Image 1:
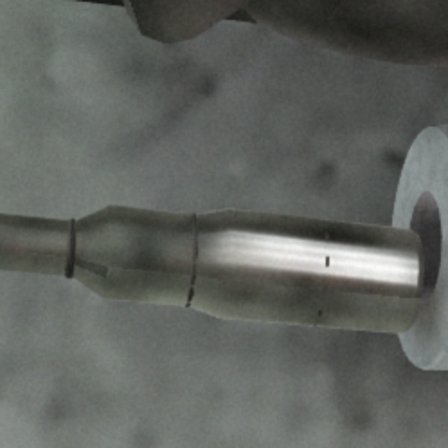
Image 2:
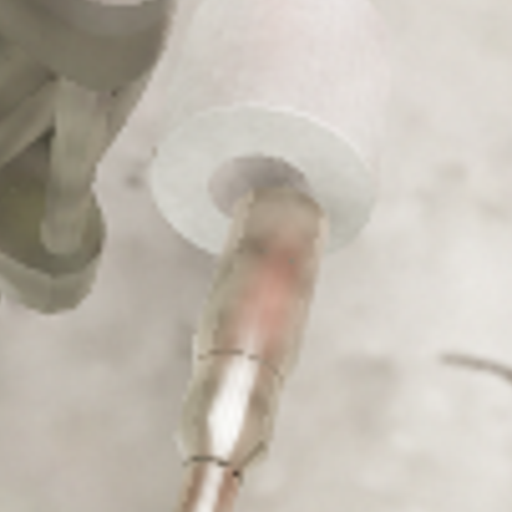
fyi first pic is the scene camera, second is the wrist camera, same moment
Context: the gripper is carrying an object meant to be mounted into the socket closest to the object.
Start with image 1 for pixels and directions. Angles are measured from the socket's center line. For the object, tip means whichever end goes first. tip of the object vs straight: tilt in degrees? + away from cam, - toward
-3°

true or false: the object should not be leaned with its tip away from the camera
false

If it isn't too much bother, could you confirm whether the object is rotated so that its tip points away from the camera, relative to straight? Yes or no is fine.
No

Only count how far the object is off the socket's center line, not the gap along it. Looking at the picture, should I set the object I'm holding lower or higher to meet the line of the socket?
higher

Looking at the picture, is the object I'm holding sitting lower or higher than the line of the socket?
lower

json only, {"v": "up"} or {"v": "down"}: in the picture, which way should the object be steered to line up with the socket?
{"v": "up"}

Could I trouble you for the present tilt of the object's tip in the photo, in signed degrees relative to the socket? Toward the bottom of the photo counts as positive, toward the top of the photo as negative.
+3°
